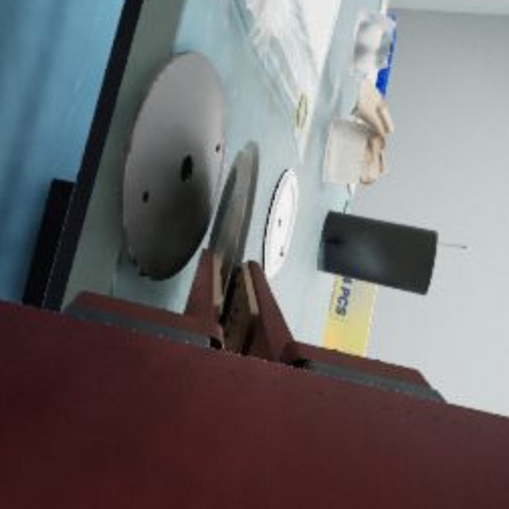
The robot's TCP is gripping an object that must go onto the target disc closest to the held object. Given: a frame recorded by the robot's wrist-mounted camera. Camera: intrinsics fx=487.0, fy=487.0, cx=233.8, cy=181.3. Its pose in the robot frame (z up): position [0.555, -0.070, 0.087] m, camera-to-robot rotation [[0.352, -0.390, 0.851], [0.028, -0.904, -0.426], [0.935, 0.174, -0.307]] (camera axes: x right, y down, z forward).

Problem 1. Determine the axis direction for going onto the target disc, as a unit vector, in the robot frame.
[0.00, 0.00, -1.00]
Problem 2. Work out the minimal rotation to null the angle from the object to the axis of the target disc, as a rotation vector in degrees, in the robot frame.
[-14, -19, 0]
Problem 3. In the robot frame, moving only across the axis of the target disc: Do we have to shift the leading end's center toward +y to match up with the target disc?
Yes
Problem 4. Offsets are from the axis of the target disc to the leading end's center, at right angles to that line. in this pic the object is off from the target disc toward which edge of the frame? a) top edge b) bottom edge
b
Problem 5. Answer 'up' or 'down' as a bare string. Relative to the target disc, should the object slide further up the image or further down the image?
up
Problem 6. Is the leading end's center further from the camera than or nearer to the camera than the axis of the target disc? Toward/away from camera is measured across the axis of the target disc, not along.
Nearer
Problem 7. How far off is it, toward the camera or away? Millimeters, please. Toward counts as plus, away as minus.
+3.4 mm
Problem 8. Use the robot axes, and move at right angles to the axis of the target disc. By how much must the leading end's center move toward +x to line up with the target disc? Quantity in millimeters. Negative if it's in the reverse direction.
19.3
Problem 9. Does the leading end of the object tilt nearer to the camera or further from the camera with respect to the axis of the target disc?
Nearer
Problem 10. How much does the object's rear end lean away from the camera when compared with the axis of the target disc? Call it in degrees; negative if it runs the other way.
23
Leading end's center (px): (212, 255)
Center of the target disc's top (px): (187, 168)
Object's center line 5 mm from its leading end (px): (224, 258)
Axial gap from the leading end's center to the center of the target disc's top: 19.7 mm
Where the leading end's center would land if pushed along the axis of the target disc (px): (167, 244)
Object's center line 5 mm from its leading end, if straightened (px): (224, 257)
